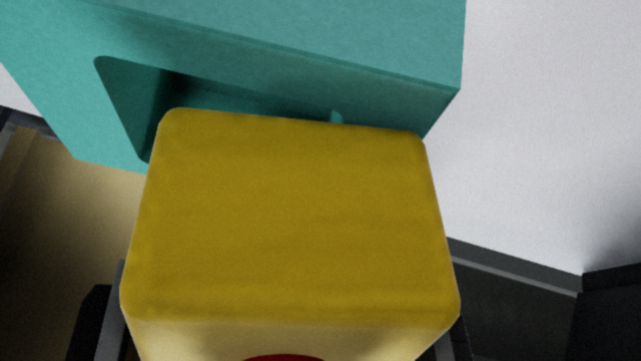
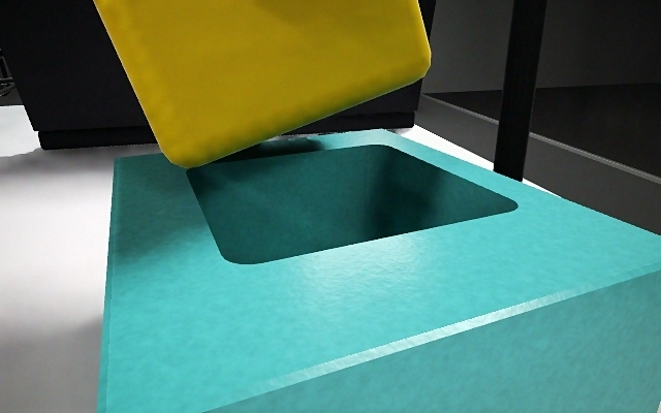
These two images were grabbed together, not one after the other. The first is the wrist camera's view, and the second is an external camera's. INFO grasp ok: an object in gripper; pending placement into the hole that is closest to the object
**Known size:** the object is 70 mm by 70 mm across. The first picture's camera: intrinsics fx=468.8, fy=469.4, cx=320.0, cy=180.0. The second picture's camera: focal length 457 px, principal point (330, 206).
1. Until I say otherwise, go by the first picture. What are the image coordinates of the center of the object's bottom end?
(284, 188)

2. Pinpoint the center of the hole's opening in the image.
(224, 142)

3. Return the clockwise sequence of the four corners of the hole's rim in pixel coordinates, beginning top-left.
(87, 50), (348, 112), (313, 201), (140, 163)

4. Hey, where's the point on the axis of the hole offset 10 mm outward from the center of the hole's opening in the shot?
(217, 169)

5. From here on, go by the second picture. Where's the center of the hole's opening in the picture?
(332, 184)

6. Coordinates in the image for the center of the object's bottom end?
(283, 120)

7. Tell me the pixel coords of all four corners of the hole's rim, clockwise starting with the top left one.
(183, 167), (383, 142), (530, 207), (227, 270)

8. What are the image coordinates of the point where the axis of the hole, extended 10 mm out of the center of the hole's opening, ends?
(331, 148)

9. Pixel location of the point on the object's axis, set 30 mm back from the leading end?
(246, 18)

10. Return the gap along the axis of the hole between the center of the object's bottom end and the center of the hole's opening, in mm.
14.0 mm

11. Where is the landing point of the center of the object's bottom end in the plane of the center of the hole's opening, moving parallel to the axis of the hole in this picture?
(285, 165)

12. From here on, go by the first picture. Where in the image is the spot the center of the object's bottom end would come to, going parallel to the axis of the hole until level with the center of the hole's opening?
(293, 150)

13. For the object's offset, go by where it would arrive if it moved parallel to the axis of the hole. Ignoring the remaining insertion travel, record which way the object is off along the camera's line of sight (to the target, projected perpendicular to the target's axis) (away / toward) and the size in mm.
Toward, 7.8 mm

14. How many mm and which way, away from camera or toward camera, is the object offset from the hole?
7.8 mm toward the camera.

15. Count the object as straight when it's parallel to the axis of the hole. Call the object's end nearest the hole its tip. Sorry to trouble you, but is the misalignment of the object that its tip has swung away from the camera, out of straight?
Yes

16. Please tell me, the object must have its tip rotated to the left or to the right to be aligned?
To the right.

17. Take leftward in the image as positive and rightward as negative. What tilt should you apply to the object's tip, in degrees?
-8°

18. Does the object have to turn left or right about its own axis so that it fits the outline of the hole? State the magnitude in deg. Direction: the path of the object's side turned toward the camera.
Left, 1°

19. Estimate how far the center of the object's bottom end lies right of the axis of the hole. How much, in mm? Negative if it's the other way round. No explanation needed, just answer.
22.4

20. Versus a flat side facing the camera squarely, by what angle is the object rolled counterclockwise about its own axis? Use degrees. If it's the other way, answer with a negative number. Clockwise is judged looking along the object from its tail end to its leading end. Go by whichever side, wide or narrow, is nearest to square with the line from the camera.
-7

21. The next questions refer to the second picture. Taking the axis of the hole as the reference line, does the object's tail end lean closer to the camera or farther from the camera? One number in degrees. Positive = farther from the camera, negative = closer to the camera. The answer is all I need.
4

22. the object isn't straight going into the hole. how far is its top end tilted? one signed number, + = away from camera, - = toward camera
+4°
